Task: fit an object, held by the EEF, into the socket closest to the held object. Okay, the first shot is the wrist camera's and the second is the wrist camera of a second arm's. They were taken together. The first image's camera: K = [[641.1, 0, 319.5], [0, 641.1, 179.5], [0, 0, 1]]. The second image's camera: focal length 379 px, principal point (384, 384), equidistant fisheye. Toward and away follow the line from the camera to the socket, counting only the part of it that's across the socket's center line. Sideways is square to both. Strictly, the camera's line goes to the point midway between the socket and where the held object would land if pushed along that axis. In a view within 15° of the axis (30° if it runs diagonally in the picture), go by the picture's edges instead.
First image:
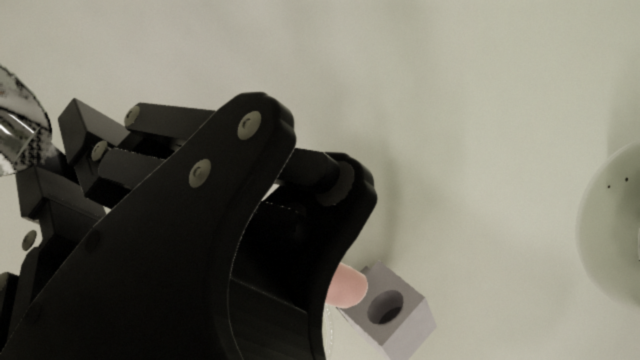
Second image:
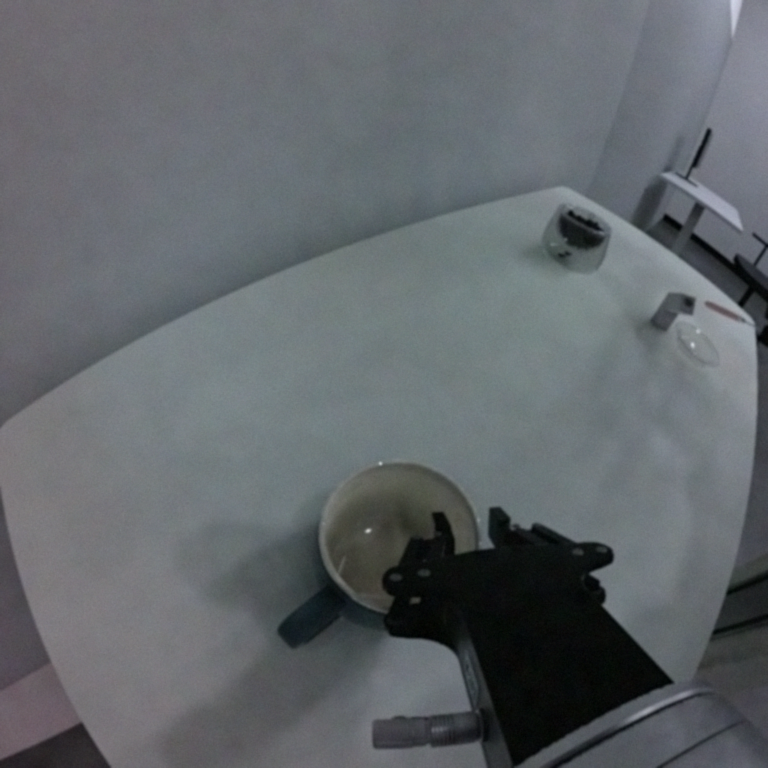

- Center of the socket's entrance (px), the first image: (385, 307)
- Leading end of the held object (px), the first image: (359, 294)
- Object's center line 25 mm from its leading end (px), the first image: (318, 276)
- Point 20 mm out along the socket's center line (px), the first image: (375, 290)
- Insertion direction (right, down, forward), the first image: [0.26, 0.48, 0.84]
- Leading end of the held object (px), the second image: (705, 303)
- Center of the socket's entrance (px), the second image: (688, 302)
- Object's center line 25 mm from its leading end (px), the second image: (718, 309)
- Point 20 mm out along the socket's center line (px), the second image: (695, 303)
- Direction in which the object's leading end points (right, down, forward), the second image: [-0.04, -0.46, 0.89]
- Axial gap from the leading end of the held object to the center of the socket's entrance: 35 mm
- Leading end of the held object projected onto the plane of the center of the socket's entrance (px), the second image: (692, 302)
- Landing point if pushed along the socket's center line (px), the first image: (378, 323)
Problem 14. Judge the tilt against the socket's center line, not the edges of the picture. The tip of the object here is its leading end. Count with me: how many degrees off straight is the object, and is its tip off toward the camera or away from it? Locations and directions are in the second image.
14 degrees, toward the camera.
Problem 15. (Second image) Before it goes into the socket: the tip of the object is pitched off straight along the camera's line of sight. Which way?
Toward the lens
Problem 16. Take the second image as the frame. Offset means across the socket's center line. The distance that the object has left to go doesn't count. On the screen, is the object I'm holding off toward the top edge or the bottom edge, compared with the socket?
top
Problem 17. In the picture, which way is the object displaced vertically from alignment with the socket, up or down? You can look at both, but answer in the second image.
Up
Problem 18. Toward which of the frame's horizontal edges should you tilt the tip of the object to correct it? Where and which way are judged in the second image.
Toward the bottom edge
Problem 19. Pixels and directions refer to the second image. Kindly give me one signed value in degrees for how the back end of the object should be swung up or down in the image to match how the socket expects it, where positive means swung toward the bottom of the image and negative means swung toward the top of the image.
-15°
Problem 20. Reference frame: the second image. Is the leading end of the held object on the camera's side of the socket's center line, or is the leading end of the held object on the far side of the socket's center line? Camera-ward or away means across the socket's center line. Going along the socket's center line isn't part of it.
Far side
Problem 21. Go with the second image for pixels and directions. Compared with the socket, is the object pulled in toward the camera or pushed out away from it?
Pushed out
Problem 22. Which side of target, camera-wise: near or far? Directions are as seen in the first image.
Near.
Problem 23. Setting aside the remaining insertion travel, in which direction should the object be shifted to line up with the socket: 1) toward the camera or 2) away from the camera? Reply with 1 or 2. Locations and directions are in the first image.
2
